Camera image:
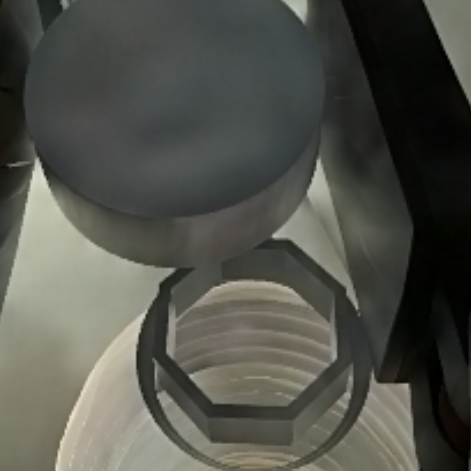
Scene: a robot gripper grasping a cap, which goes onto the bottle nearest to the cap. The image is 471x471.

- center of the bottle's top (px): [250, 322]
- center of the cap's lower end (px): [179, 139]
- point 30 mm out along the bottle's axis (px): [245, 162]
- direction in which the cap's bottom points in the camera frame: [0.07, 0.55, 0.84]
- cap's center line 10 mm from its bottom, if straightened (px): [171, 73]
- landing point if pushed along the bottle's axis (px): [192, 236]
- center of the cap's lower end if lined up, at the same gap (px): [247, 230]
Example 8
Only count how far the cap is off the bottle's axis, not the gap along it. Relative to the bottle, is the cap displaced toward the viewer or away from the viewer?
Away from the viewer
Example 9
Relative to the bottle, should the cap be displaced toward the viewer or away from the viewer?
Toward the viewer
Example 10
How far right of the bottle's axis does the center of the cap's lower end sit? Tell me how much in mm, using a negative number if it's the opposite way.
-6
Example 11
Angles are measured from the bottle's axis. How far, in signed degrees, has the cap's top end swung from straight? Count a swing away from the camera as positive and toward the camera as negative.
-7°
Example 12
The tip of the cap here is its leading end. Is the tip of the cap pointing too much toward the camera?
No
